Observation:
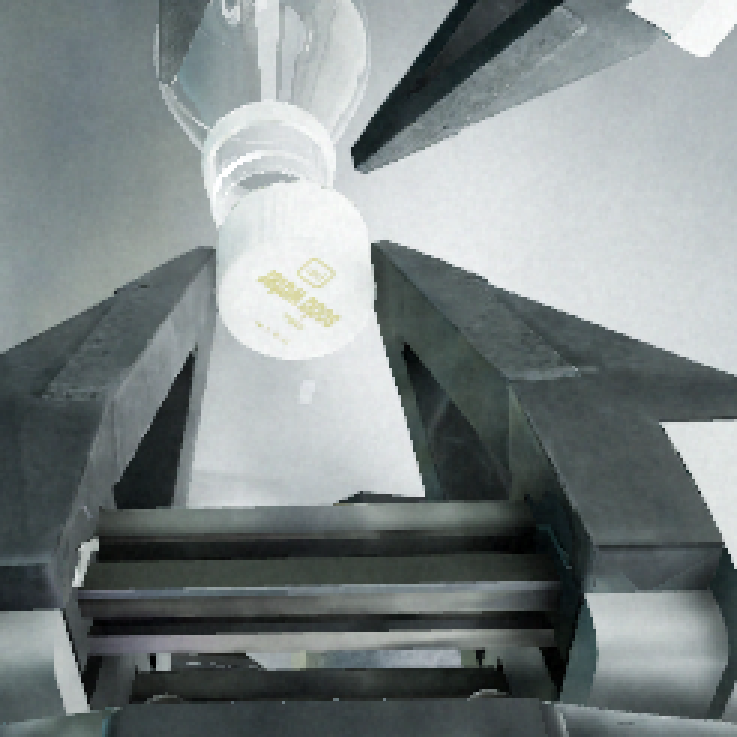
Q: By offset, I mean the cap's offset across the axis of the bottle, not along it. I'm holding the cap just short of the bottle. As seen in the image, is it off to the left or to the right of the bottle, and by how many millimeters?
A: To the right, 4.3 mm
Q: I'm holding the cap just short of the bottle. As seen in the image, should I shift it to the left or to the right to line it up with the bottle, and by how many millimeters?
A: To the left, 4.3 mm
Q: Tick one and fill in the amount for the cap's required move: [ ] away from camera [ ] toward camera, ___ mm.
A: Away from camera, 2.4 mm
